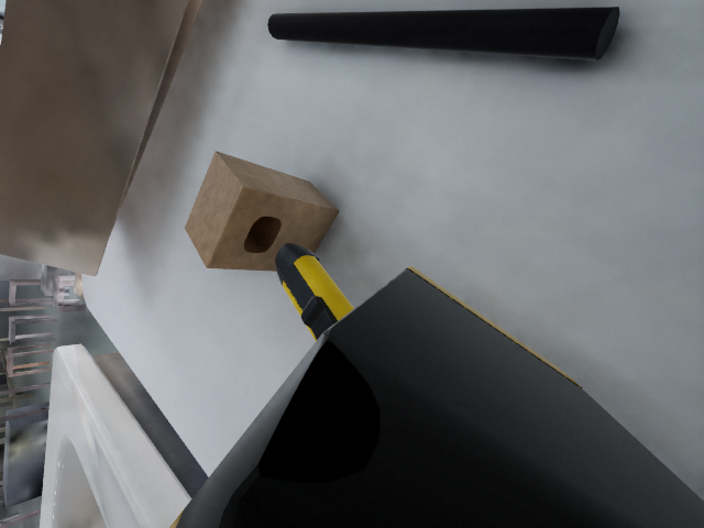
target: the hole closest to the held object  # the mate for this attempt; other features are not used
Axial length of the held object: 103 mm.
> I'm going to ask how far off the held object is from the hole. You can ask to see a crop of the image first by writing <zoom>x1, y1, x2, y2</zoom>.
<zoom>210, 160, 370, 320</zoom>
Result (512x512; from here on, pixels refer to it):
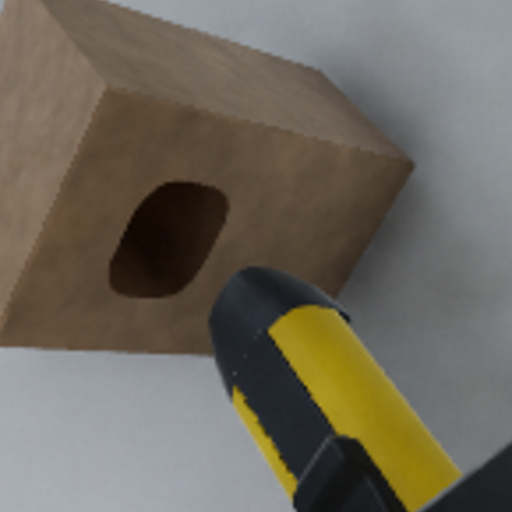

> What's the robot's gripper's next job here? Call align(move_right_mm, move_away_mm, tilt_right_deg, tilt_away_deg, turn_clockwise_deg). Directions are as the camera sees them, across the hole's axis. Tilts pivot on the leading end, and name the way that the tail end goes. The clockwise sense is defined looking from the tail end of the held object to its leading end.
align(-3.0, -1.4, 3, 2, 0)

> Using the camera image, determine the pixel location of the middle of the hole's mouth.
x=168, y=242

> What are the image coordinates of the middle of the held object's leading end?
x=247, y=298

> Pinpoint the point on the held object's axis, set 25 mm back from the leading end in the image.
x=362, y=465

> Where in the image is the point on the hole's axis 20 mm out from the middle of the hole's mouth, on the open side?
x=256, y=358

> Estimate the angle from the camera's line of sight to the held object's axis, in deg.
48.0°

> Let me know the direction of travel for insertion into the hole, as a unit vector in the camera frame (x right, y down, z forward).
[-0.57, -0.63, 0.52]

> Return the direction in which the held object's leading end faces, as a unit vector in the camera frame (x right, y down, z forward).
[-0.53, -0.64, 0.56]

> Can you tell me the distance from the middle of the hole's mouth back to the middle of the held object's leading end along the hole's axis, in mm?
11.8 mm

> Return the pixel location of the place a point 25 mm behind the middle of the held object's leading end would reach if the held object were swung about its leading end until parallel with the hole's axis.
x=375, y=462

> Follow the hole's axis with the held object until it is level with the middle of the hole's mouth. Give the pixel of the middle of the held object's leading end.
x=197, y=233

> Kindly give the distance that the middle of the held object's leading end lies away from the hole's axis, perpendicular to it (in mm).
3.3 mm
